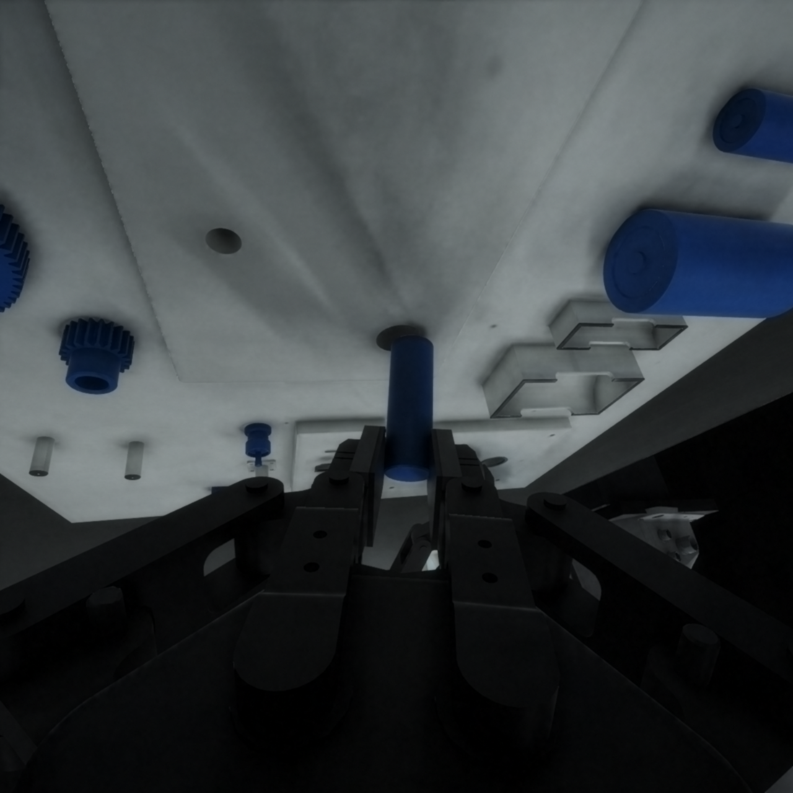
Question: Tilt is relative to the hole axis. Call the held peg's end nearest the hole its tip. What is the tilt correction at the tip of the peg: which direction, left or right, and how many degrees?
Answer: Left, 10.9°
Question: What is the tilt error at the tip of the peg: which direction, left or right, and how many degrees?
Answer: Right, 10.9°
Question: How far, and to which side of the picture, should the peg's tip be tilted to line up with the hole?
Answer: 10.9° to the left
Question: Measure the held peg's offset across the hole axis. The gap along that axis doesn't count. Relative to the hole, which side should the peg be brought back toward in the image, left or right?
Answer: Left
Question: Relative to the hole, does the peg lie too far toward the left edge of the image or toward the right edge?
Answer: It lies too far toward the right edge.
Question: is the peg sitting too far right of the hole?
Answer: yes
